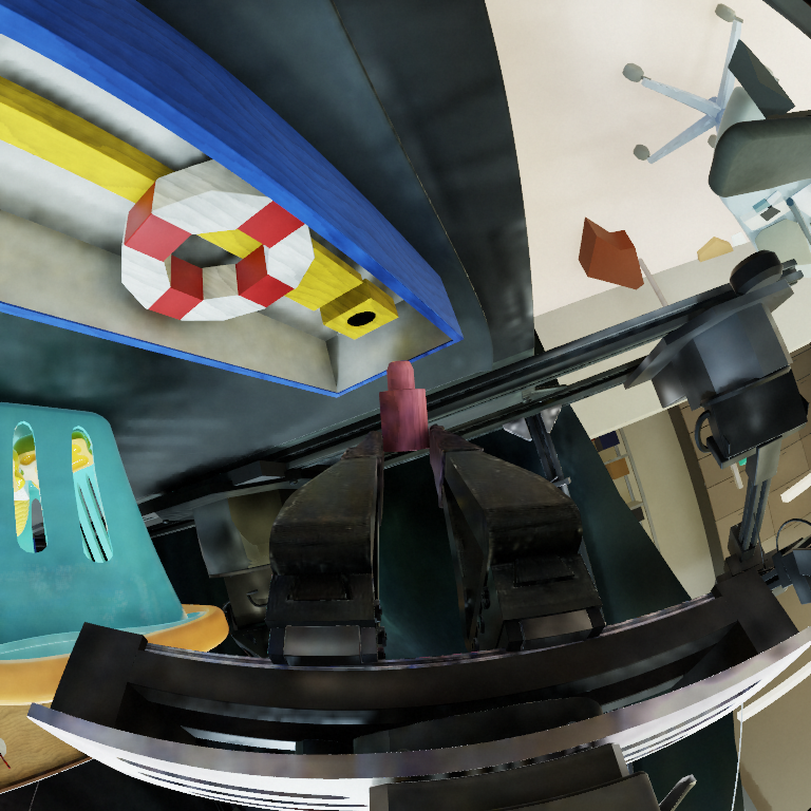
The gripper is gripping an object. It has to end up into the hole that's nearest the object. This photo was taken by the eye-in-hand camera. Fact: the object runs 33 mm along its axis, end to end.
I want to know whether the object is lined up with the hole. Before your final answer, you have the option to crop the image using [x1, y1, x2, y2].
[290, 260, 510, 480]
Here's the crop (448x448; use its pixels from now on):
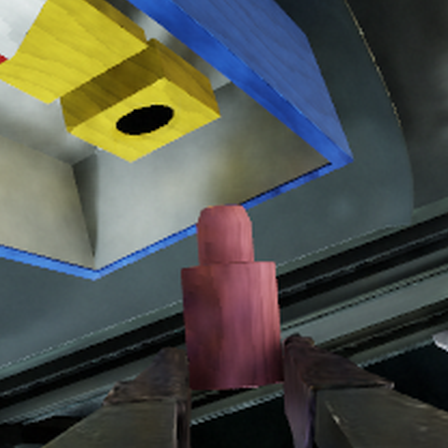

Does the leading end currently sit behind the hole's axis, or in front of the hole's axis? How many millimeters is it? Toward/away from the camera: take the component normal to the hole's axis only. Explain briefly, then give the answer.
Leading end at (222, 207), hole at (146, 123)
Gap along the axis ≈ 19.2 mm
Pushed straight in, it lands at (195, 120)
Its miss has a component of 10.3 px away from the viewer
Scale that way ≈ 2.43 px/mm
Offset = 10.3 / 2.43 = 4.2 mm
=> Behind, 4.2 mm

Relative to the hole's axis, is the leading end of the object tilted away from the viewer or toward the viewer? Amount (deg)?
Toward, 13°
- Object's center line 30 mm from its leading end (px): (234, 369)
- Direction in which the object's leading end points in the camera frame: [-0.08, -1.00, 0.04]
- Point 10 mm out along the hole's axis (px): (159, 169)
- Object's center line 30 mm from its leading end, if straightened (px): (268, 360)
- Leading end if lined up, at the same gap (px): (171, 213)
